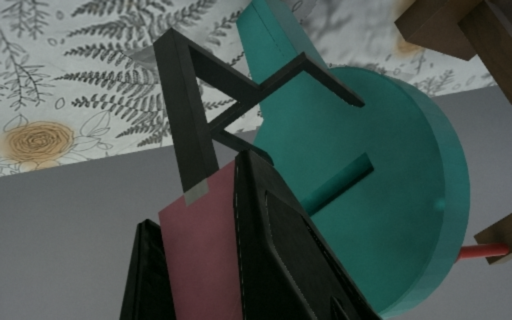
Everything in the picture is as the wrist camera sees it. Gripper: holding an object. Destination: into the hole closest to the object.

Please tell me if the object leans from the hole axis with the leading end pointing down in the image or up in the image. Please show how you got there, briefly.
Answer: Leading end at (314, 134)
50 mm back along its center line: (229, 81)
If it were straight, that would be at (211, 116)
The difference has a component of 36.8 px up in the image
At about 3.13 px/mm, that's 36.8 / 3.13 = 11.8 mm
Its rear end leans asin(11.8 / 50) = 14° that way, so its leading end points down in the image
Answer: down

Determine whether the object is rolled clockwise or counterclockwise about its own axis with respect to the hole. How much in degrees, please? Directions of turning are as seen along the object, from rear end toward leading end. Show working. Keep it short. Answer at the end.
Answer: Across its leading end, its midline runs from (269, 164) to (363, 102)
Matched to the hole, that would run from (269, 163) to (364, 102)
So it's rolled about 1° counterclockwise
Answer: counterclockwise, 1°

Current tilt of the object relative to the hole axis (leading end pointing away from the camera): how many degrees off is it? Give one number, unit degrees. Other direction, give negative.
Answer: 6

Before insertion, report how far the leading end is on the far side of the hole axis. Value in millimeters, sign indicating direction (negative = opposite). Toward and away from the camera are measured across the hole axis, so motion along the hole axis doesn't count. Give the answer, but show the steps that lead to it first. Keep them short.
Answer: Leading end at (314, 134), hole at (326, 193)
Gap along the axis ≈ 22.2 mm
Pushed straight in, it lands at (351, 141)
Its miss has a component of 18.0 px closer to the camera
Scale that way ≈ 1.89 px/mm
Offset = 18.0 / 1.89 = 9.5 mm
Answer: -9.5
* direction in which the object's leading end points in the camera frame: [0.62, 0.31, 0.73]
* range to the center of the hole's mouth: 24.2 cm
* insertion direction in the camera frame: [0.73, 0.08, 0.67]
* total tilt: 15°
